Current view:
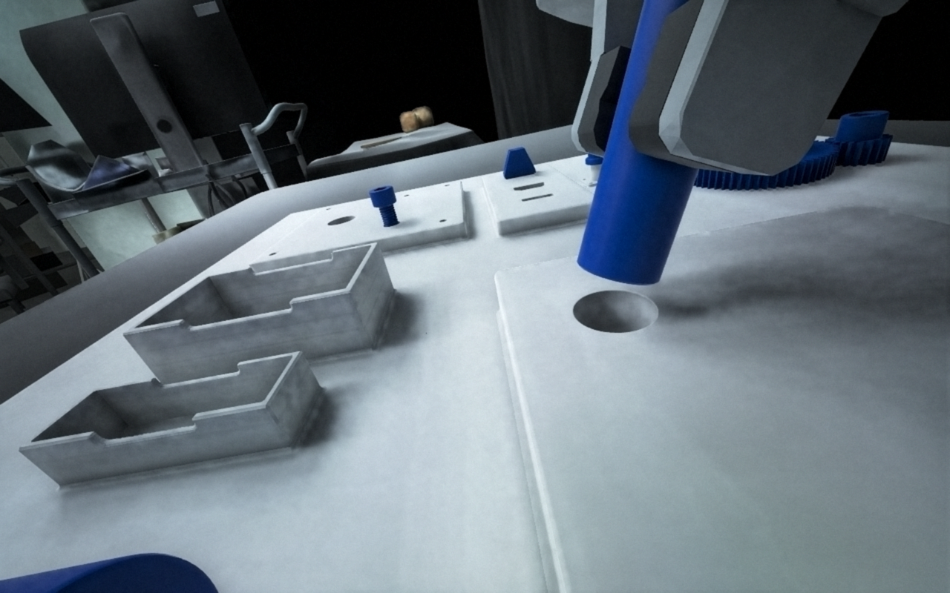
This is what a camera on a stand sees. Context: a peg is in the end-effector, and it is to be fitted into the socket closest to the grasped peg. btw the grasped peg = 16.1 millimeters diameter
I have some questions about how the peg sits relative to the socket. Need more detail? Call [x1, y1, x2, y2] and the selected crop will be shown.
[500, 170, 750, 420]
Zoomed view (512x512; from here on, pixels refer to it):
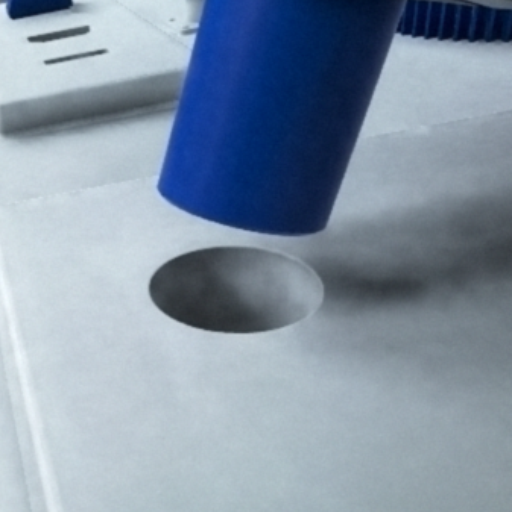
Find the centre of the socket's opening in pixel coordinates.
x=232, y=285
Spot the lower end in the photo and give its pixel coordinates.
x=237, y=208
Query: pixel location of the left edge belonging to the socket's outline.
x=149, y=283
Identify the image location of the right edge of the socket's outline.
x=322, y=286
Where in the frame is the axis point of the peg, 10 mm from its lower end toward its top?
x=268, y=108
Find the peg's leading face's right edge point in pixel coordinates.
x=324, y=228
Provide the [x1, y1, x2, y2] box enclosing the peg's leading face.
[155, 183, 324, 238]
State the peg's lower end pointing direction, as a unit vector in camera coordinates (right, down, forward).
[-0.14, 0.92, 0.37]
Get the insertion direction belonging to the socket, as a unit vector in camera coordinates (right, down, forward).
[0.18, 0.86, 0.47]
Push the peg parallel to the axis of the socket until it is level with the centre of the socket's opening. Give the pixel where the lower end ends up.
x=237, y=284
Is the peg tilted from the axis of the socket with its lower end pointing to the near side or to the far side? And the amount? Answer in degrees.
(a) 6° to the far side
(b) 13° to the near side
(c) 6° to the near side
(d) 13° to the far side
b
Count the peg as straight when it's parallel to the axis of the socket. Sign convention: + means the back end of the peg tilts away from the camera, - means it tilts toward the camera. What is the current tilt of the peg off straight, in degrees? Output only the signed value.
+13
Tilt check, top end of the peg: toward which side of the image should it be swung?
Left
